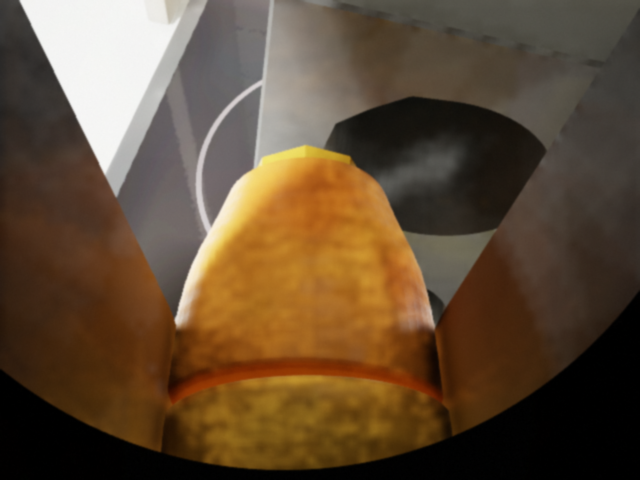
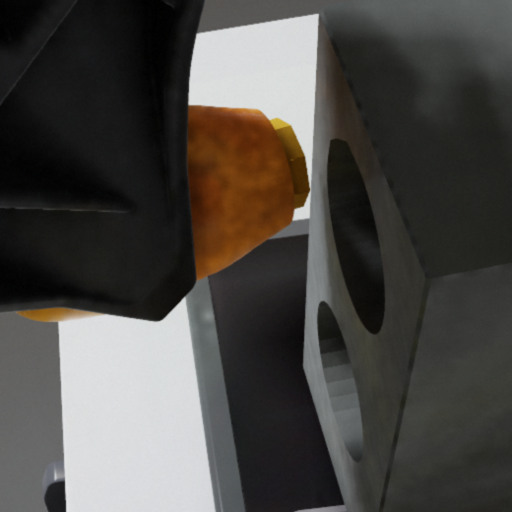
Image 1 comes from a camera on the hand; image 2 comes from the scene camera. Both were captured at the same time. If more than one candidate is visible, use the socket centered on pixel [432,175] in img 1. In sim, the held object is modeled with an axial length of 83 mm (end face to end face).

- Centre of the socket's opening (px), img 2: (353, 234)
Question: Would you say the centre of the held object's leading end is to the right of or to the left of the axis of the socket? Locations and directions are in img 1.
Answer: Left
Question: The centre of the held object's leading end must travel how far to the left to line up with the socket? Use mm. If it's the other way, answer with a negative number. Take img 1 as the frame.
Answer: -20
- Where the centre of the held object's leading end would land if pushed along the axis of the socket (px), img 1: (314, 147)
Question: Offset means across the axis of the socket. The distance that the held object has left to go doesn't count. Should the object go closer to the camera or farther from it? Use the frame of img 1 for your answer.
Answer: Farther
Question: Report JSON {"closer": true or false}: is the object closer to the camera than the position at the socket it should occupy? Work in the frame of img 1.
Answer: {"closer": true}
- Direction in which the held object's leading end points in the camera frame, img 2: [0.96, -0.27, 0.09]
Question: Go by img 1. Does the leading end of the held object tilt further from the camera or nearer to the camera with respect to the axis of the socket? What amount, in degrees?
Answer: Further, 3 degrees
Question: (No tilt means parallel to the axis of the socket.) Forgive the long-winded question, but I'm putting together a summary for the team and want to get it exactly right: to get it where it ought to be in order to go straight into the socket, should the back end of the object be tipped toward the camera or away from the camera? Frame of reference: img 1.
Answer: Away
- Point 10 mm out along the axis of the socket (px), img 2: (302, 245)
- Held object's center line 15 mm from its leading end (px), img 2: (221, 181)
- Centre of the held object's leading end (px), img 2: (291, 161)
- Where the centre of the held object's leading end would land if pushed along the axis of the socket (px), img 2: (325, 155)
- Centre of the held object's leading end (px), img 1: (307, 182)
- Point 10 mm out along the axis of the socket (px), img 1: (427, 226)
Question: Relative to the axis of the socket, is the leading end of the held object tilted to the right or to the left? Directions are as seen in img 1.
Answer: Left
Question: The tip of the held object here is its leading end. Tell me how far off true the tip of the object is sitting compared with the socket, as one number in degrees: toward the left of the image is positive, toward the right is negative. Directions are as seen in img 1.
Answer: 9°
